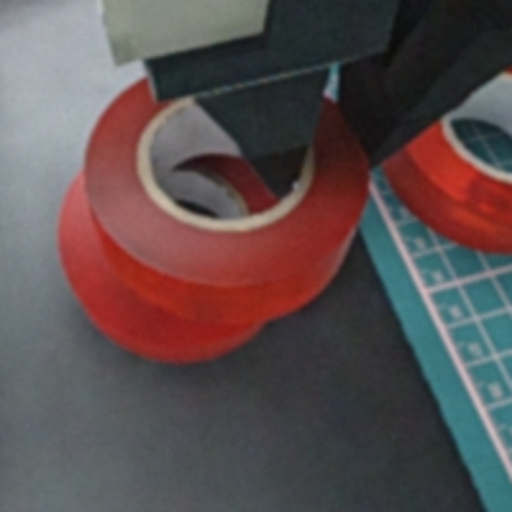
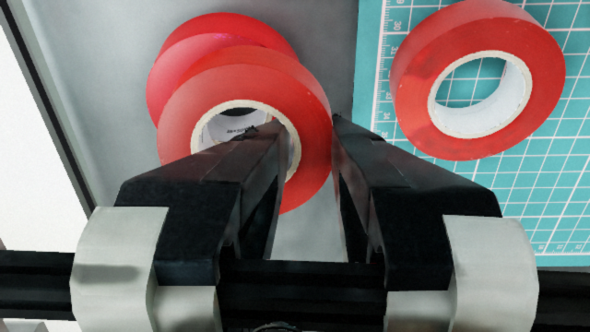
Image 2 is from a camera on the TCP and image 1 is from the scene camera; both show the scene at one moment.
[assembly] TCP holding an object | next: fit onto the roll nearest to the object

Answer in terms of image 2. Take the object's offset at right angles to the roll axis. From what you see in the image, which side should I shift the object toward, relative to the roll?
The left
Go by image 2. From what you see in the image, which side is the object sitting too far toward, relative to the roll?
The right
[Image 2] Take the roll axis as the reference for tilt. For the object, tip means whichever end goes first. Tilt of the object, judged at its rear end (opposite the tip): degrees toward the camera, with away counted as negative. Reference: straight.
8°
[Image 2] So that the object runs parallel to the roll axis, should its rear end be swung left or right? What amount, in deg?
1° right
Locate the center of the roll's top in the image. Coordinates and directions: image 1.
(178,223)
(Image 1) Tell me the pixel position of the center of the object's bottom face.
(222,205)
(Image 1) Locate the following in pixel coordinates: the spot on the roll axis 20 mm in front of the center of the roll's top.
(179,183)
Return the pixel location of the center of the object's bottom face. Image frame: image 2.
(250,124)
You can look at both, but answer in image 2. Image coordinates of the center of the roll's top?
(225,108)
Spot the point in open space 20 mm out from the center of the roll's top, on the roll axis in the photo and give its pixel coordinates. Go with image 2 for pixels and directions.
(218,140)
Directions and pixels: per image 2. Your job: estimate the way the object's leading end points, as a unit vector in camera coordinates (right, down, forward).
[-0.01, -0.54, 0.84]
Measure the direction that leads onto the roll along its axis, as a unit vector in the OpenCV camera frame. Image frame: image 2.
[0.00, -0.64, 0.76]
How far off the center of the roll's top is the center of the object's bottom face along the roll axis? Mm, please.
8.3 mm
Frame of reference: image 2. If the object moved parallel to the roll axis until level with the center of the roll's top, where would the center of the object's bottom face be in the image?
(252,112)
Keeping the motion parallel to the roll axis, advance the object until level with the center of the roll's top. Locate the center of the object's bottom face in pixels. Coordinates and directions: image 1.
(220,220)
